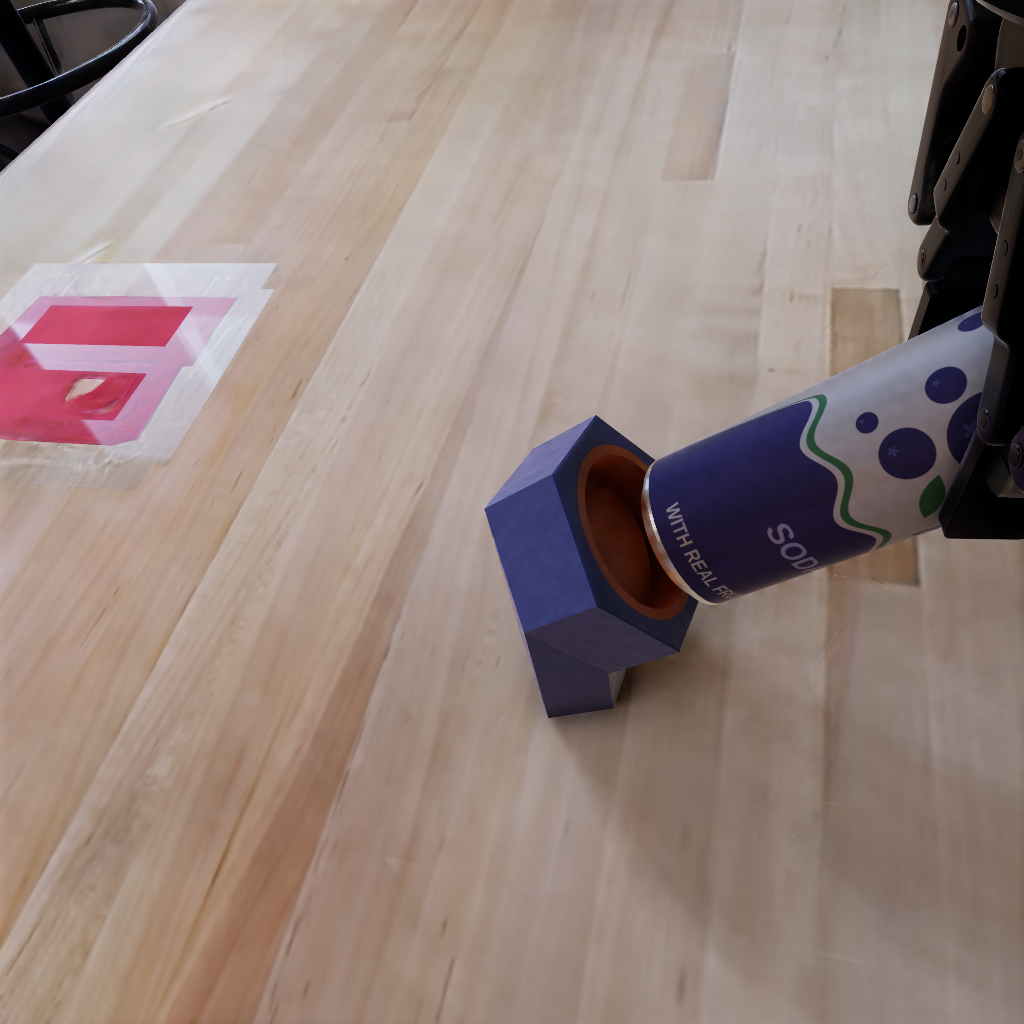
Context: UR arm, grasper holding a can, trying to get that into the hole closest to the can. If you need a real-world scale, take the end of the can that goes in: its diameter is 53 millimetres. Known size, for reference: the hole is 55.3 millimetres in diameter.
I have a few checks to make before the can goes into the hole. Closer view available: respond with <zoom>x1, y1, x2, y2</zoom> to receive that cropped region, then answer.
<zoom>440, 310, 1010, 880</zoom>
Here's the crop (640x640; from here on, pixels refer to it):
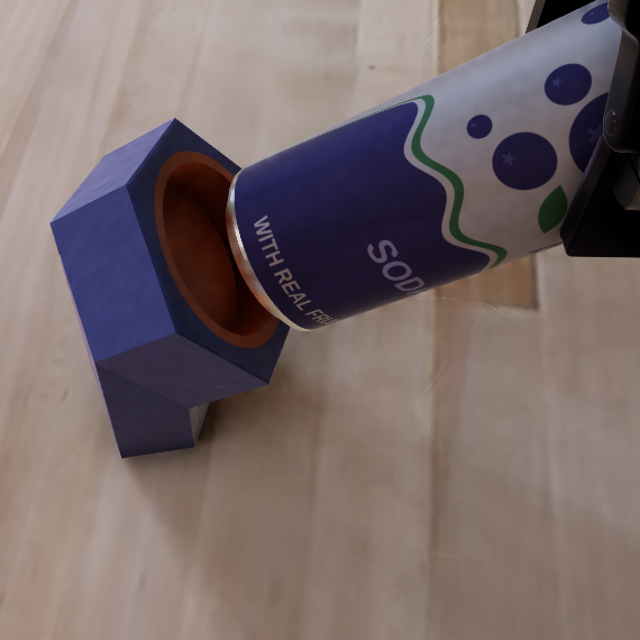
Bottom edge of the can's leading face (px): (296, 321)
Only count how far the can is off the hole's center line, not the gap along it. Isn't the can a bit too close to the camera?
No
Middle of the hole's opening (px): (222, 246)
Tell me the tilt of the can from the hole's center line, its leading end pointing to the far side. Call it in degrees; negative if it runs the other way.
-3
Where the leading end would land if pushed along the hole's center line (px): (249, 259)
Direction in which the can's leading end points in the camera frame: [-0.74, 0.36, 0.57]
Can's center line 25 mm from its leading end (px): (339, 223)
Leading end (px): (266, 253)
